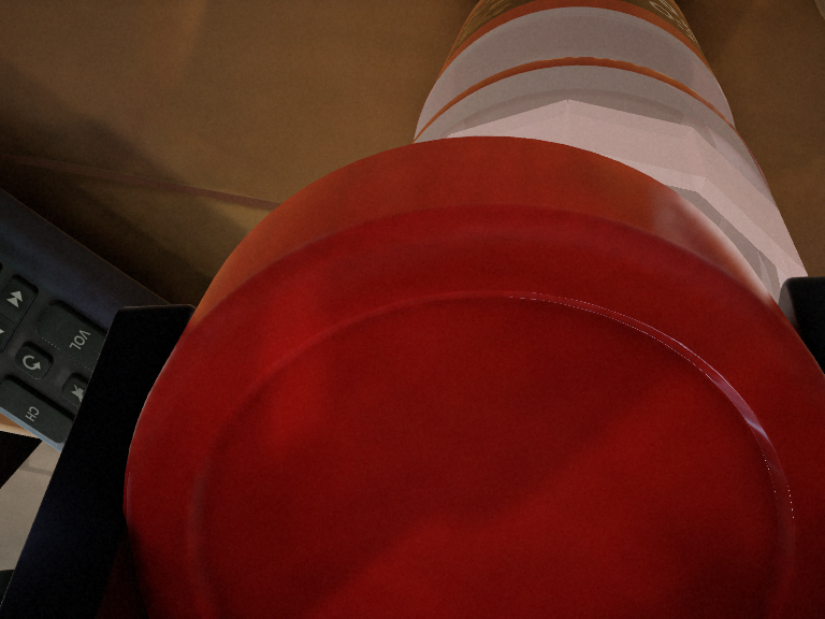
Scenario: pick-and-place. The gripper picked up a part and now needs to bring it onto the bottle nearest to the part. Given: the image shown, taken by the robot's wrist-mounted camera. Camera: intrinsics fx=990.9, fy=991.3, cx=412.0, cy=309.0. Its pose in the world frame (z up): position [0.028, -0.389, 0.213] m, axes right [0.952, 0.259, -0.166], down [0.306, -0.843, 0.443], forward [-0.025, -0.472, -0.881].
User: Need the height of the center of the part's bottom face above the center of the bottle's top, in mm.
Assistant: 9 mm
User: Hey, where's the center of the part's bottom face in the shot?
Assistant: (479, 429)
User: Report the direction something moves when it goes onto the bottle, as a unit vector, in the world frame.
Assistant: [0.00, 0.00, -1.00]
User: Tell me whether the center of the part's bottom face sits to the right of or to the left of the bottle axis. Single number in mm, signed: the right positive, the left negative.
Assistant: -7
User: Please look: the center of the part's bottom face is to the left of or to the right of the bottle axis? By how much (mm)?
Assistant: Left, 7 mm
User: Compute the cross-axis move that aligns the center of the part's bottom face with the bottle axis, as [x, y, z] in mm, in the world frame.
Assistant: [7.2, 2.0, 0.0]
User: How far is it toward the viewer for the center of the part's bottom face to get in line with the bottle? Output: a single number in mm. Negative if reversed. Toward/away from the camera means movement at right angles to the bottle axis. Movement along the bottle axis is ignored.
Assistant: 0
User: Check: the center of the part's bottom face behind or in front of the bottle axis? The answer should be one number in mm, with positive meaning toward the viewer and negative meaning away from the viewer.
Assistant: 0
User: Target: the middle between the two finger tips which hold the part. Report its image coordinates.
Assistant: (484, 344)
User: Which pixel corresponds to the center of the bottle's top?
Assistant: (565, 387)
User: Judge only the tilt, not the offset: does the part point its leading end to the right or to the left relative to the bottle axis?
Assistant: Left
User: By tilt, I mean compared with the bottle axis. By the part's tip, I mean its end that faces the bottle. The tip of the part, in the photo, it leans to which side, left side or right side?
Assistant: left
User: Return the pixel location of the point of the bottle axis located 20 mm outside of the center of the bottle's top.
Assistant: (558, 516)
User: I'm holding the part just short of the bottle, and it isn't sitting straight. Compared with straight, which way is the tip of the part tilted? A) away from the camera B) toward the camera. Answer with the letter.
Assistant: A
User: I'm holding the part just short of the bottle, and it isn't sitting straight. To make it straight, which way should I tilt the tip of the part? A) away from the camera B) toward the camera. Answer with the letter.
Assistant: B
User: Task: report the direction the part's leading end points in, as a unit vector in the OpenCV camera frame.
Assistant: [0.05, -0.41, 0.91]
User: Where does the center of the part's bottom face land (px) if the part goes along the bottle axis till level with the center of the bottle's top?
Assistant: (488, 381)
